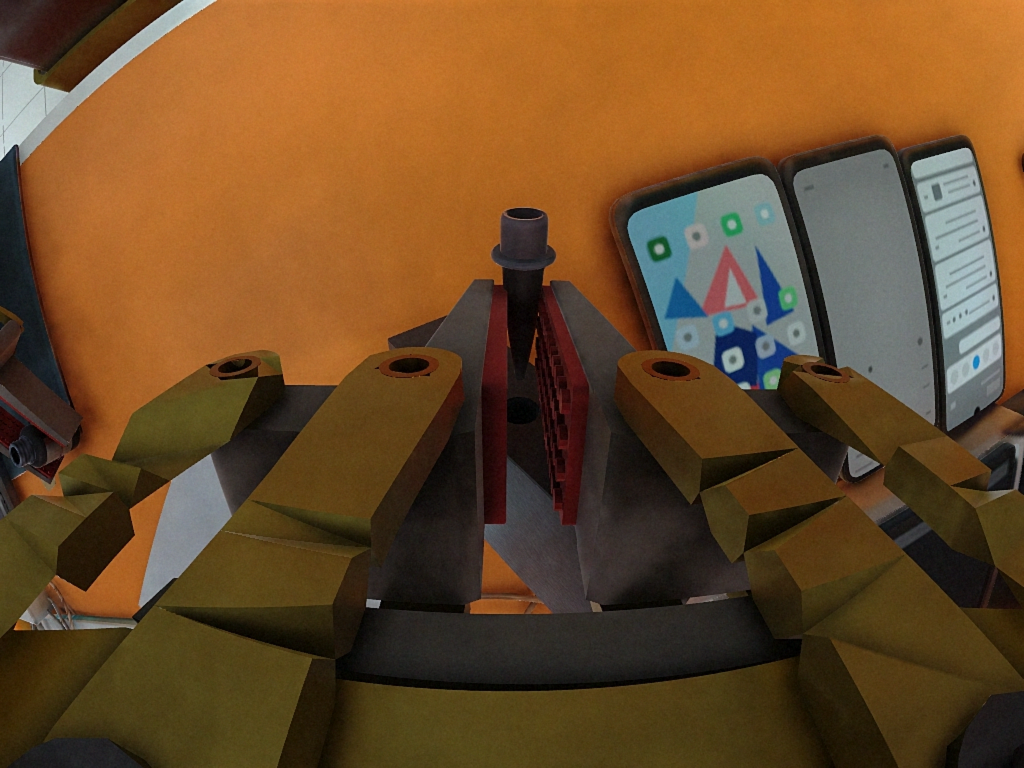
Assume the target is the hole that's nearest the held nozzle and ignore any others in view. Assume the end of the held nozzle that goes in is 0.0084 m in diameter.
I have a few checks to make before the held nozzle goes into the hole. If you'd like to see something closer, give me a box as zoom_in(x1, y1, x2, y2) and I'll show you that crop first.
zoom_in(410, 260, 600, 450)
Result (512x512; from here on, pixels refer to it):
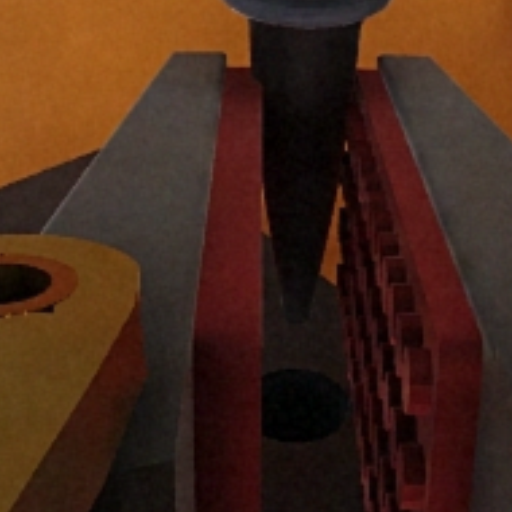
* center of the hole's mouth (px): x=295, y=404
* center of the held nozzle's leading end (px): x=296, y=318
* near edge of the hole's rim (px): x=294, y=443
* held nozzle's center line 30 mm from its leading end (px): x=305, y=15
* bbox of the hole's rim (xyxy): [239, 368, 350, 443]
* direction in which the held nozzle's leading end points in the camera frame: [-0.01, 0.79, 0.62]
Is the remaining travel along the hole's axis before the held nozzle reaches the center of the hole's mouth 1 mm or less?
no
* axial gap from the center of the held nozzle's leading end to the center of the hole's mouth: 5.6 mm
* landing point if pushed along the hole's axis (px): x=295, y=365
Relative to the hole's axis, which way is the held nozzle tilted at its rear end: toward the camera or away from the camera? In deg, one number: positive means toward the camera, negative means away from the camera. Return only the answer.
-1
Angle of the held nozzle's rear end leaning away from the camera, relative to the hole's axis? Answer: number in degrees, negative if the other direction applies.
1
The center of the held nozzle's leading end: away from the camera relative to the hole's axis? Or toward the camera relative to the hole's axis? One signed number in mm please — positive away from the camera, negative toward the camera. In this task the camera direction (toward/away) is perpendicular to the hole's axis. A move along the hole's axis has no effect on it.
5.5
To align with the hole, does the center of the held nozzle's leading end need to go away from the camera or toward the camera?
toward
